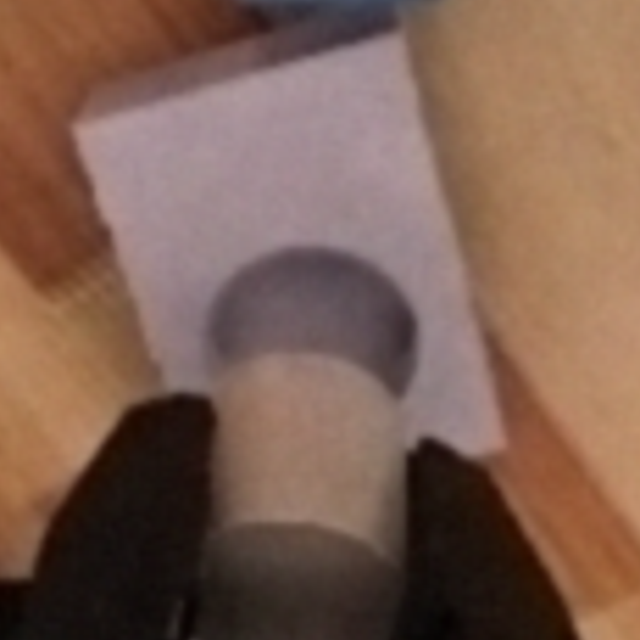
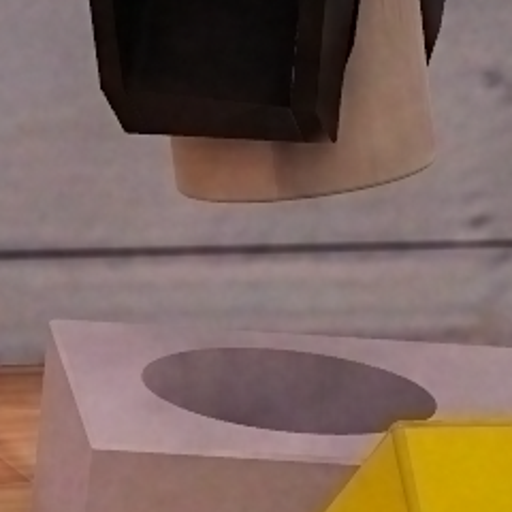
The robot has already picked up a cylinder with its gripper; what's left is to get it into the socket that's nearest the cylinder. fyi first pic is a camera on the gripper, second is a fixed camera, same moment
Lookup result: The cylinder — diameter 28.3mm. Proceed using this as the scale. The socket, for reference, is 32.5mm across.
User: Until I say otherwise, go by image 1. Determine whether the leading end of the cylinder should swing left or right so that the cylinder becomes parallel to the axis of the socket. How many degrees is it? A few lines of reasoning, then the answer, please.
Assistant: Leading end at (299,432)
20 mm back along its center line: (292,544)
If it were straight, that would be at (294,515)
The difference has a component of 0.2 px left
At about 8.3 px/mm, that's 0.2 / 8.3 = 0.0 mm
Its rear end leans asin(0.0 / 20) = 0° that way
Answer: 0°
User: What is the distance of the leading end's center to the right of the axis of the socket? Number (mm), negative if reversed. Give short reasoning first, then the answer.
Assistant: Leading end at (299,432), socket at (309,347)
Gap along the axis ≈ 24.1 mm
Pushed straight in, it lands at (304,352)
Its miss has a component of 4.3 px left
Scale that way ≈ 6.7 px/mm
Offset = 4.3 / 6.7 = 0.6 mm
Answer: -0.6
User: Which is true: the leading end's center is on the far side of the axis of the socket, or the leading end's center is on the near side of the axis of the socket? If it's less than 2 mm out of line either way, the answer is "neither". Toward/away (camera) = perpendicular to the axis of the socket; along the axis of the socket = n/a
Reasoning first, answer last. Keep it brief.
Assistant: Image 1: leading end at (299,432), socket at (309,347)
Image 2: leading end at (306,174), socket at (288,389)
Let g be the gap along the axis, d the offset away from image 1's camera, and s the offset to the right in image 1
s ≈ -0.6 mm
In image 1 it looks 11.3 mm out along the axis: 0.44 g + 0.9 d = 11.3
In image 2 it looks 23.4 mm out along the axis: 0.96 g + 0.04 d - 0.27 s = 23.4
Solving: g = 24.2 mm, d = 0.7 mm
Answer: neither
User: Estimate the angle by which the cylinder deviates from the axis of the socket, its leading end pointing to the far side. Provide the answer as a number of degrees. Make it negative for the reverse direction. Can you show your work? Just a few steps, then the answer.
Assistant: If it were straight, the cylinder would be seen about 30° from end-on
It's seen about 43° from end-on
Its rear end leans 43 - 30 = 13° to the far side, so its leading end points to the near side
Answer: -13
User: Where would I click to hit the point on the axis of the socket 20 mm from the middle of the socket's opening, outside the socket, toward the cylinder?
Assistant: (305,412)
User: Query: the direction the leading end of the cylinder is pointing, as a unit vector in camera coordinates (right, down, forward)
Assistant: [0.13, -0.61, 0.78]
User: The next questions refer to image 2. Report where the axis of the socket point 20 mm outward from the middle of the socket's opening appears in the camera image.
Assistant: (308,213)
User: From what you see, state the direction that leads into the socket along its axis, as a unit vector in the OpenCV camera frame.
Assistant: [-0.09, 0.95, 0.29]
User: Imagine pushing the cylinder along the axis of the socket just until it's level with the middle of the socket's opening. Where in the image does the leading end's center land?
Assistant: (282,387)
